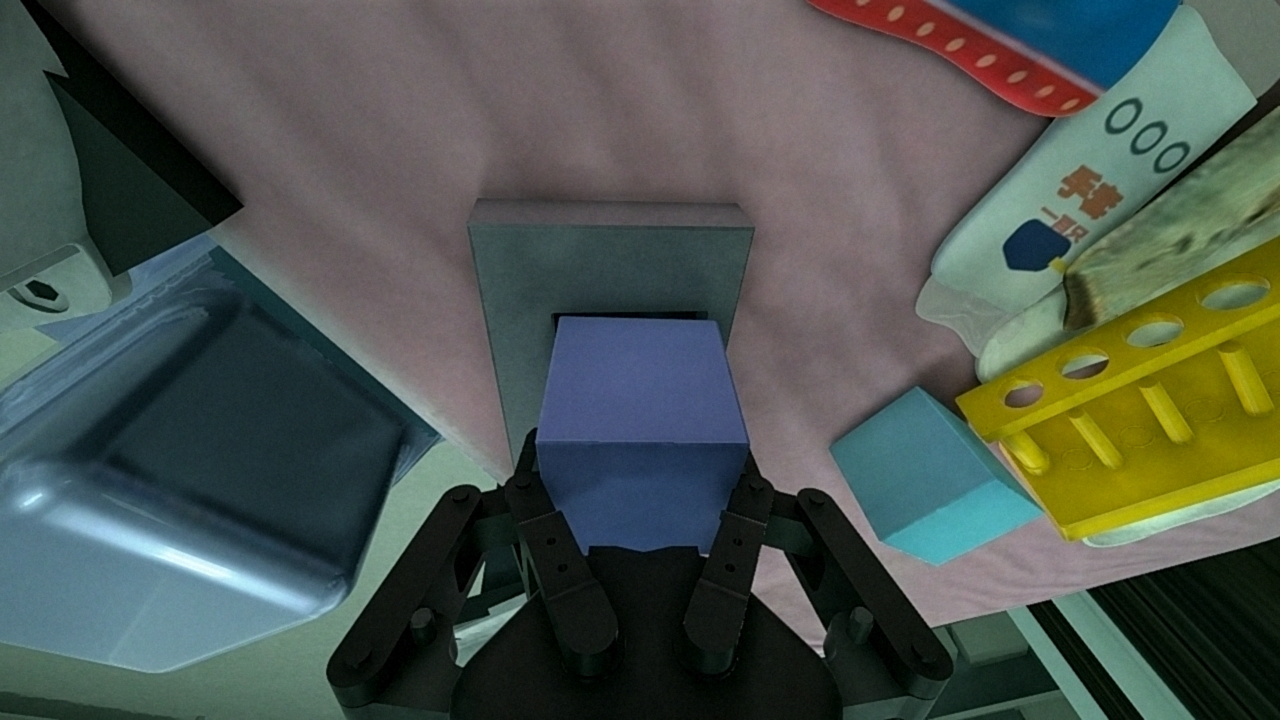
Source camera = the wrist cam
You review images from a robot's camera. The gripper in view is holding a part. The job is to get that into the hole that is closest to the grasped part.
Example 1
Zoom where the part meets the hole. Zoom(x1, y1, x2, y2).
zoom(490, 240, 800, 550)
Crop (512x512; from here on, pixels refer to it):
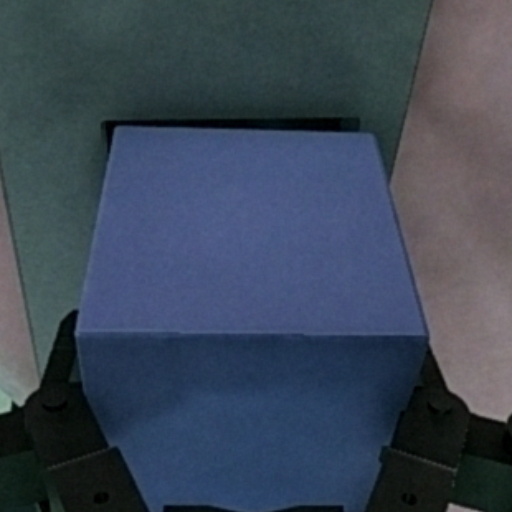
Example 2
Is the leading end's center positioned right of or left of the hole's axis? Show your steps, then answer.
Leading end at [240, 230], hole at [227, 223]
Gap along the axis ≈ 3.5 mm
Pushed straight in, it lands at [238, 222]
Its miss has a component of 11.2 px right
Scale that way ≈ 3.45 px/mm
Offset = 11.2 / 3.45 = 3.2 mm
Answer: Right
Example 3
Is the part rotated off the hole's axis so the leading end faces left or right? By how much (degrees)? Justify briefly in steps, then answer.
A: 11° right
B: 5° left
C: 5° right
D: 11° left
Leading end at [240, 230]
50 mm back along its center line: [243, 374]
If it were straight, that would be at [262, 373]
The difference has a component of 18.8 px left
At about 4.26 px/mm, that's 18.8 / 4.26 = 4.4 mm
Its back end leans asin(4.4 / 50) = 5° that way, so its leading end points right
Answer: C
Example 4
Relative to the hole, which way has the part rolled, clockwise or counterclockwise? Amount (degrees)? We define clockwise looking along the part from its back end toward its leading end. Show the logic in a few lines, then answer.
Across its leading end, its midline runs from [122, 227] to [355, 232]
Matched to the hole, that would run from [122, 227] to [355, 233]
So it's rolled about 1° counterclockwise
Answer: Counterclockwise, 1°
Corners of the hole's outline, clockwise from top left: [100, 120], [361, 117], [326, 303], [115, 312]
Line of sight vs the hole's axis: 42°
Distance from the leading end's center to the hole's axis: 3.3 mm
